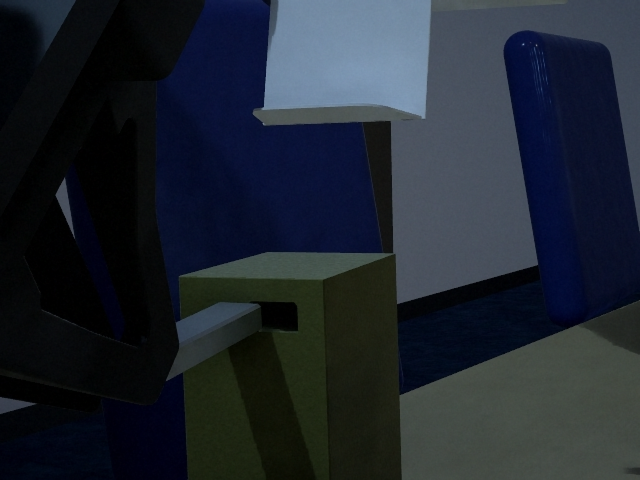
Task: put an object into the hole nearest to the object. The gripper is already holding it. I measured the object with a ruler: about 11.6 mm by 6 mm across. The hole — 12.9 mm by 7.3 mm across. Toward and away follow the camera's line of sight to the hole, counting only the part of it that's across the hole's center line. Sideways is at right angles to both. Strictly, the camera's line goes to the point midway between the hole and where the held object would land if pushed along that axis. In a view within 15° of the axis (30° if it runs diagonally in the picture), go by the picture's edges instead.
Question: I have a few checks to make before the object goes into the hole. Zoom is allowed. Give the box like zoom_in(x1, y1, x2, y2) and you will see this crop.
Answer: zoom_in(130, 230, 300, 400)
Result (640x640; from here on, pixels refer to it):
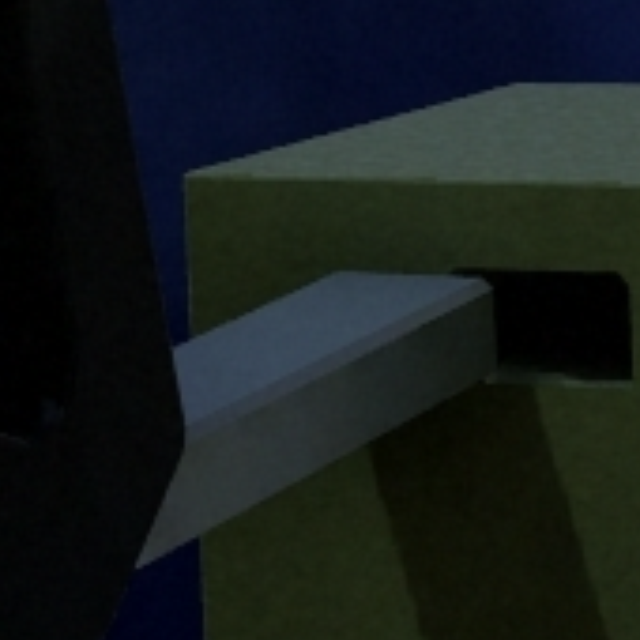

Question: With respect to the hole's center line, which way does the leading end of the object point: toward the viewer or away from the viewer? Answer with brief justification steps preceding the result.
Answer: If it were straight, the object would be seen about 28° from end-on
It's seen about 30° from end-on
Its rear end leans 30 - 28 = 2° away from the viewer, so its leading end points toward the viewer
=> toward

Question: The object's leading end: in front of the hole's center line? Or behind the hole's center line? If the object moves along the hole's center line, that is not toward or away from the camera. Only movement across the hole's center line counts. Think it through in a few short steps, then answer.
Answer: Leading end at (412, 320), hole at (537, 327)
Gap along the axis ≈ 1.0 mm
Pushed straight in, it lands at (418, 318)
Its miss has a component of 107.3 px away from the viewer
Scale that way ≈ 14.07 px/mm
Offset = 107.3 / 14.07 = 7.6 mm
=> behind

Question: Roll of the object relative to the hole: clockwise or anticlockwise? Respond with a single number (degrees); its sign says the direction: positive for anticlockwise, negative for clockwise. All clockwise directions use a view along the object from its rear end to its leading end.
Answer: -1

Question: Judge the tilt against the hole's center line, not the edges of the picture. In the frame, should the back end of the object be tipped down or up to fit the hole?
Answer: up

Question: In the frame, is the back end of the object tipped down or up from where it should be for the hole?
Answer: down

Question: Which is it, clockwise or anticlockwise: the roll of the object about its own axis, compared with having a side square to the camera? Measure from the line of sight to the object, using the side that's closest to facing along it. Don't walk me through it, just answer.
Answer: clockwise

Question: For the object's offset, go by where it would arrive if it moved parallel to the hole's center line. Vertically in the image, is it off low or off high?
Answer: High

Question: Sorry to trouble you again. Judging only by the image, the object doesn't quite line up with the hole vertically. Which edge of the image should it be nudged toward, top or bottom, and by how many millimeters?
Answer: Bottom, 3.2 mm
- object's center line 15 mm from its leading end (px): (302, 376)
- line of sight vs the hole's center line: 26 deg
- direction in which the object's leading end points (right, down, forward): [0.38, -0.16, 0.91]
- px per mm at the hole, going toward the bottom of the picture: 15.9
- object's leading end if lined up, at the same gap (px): (530, 330)
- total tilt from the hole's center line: 4 deg
